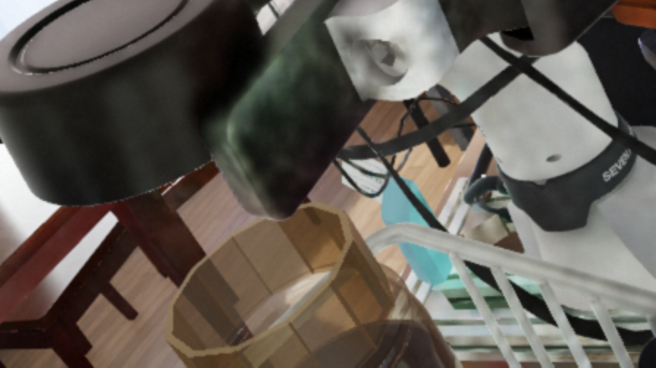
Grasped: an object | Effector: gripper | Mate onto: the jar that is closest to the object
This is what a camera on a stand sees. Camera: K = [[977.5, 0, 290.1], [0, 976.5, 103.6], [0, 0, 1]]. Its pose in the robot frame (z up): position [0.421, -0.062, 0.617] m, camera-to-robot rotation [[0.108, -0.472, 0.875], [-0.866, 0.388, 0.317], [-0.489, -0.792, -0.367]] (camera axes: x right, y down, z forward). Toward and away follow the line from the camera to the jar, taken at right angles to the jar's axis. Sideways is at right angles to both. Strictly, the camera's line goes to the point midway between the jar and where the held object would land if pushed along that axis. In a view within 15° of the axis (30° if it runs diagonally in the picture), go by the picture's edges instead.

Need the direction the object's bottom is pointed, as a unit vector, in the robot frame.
[0.05, 0.18, -0.98]
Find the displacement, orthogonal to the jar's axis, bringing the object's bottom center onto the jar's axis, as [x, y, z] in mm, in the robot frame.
[0.0, 0.0, 0.0]
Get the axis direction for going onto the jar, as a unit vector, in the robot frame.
[0.00, 0.00, -1.00]
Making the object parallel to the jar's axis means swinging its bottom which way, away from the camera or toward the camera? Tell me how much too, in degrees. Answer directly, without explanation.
7 degrees toward
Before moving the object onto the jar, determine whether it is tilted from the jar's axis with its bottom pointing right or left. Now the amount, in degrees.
8 degrees left
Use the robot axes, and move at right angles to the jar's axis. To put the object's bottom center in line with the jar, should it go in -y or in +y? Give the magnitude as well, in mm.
0 mm
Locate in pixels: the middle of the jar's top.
[256, 273]
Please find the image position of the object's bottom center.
[152, 121]
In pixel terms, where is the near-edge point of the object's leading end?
[187, 177]
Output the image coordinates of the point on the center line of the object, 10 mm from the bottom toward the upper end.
[127, 70]
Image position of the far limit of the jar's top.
[229, 234]
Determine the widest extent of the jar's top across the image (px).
218
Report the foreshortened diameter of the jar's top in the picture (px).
105
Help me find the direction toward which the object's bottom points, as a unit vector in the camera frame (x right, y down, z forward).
[0.33, 0.83, 0.46]
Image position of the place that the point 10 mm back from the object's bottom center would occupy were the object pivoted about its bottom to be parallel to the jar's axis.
[118, 73]
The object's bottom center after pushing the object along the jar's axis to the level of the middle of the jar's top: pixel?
[257, 273]
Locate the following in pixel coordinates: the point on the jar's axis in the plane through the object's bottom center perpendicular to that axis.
[152, 121]
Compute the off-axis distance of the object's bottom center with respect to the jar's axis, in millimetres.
0
